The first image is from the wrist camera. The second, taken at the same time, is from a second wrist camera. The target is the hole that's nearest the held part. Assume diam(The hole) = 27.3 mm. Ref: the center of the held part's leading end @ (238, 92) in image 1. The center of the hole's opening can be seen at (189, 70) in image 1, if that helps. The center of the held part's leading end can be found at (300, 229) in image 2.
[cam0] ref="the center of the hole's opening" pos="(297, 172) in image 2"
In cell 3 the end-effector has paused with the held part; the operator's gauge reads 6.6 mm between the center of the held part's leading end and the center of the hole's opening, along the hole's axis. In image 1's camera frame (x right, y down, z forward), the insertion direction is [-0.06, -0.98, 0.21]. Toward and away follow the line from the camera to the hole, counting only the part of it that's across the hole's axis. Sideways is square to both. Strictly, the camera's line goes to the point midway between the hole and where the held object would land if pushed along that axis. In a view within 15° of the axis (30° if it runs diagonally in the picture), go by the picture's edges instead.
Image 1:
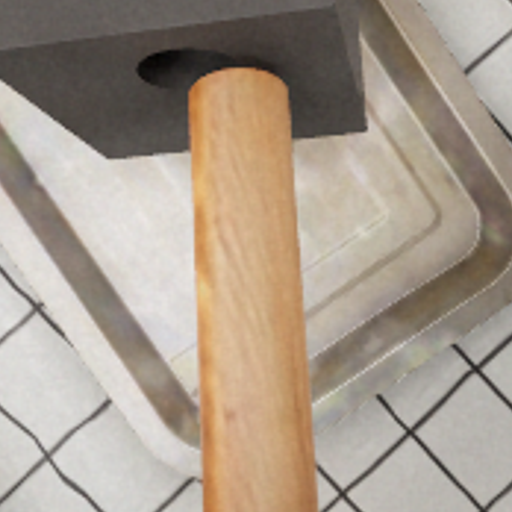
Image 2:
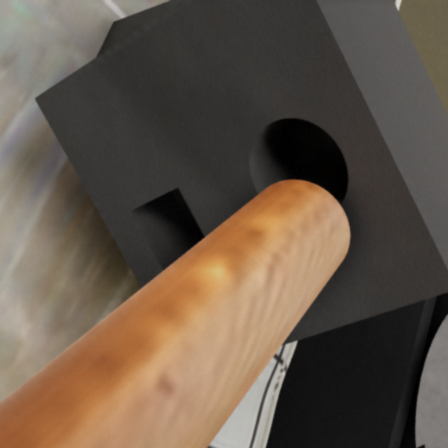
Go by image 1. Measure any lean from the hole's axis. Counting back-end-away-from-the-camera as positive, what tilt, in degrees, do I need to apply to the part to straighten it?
8.5 degrees
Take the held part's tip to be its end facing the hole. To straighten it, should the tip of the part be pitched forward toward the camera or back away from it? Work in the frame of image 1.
The tip should be pitched forward toward the camera.
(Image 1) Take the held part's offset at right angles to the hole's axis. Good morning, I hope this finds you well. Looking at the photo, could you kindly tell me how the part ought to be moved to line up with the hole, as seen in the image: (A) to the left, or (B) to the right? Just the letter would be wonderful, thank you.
A
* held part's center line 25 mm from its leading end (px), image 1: (243, 178)
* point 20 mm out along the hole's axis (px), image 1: (191, 142)
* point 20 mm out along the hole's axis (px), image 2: (257, 197)
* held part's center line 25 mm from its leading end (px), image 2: (263, 267)
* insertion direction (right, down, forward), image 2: [0.37, -0.35, 0.86]
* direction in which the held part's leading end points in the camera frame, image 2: [0.24, -0.33, 0.91]
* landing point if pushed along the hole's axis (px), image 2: (312, 219)
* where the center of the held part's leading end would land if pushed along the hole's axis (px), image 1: (237, 68)
